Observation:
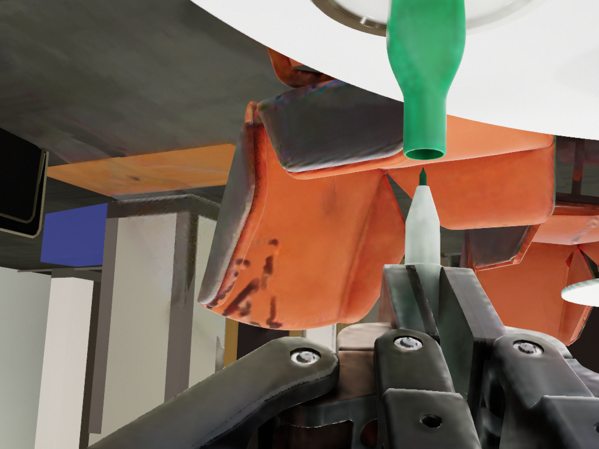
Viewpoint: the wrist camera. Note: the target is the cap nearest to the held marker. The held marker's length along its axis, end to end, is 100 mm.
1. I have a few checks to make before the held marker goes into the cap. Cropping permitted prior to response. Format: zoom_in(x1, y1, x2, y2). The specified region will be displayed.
zoom_in(330, 90, 510, 270)
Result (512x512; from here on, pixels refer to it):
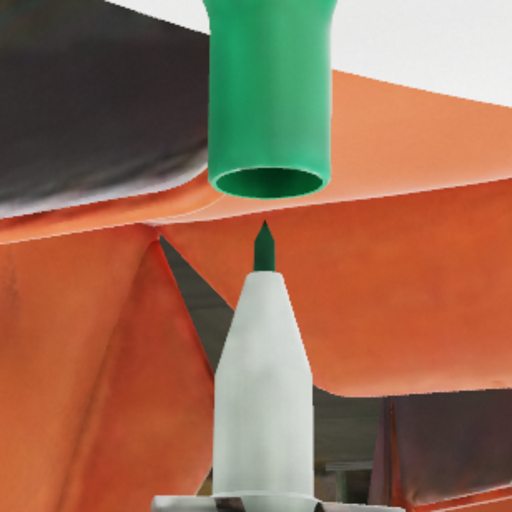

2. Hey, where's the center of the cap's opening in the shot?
(269, 183)

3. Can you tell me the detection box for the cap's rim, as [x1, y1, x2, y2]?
[216, 167, 322, 198]

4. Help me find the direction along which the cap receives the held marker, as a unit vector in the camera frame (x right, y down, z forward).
[0.04, -0.98, 0.19]

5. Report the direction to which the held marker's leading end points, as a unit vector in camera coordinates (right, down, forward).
[0.04, -0.98, 0.18]

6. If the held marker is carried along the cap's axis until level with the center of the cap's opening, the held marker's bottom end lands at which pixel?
(265, 177)

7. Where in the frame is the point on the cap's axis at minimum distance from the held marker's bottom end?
(268, 224)

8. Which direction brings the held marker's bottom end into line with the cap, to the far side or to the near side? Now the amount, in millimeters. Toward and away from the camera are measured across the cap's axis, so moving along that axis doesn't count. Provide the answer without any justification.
1.8 mm to the far side

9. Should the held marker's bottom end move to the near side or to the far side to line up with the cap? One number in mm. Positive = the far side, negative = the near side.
1.8

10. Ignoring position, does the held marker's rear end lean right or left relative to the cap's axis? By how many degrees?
0°
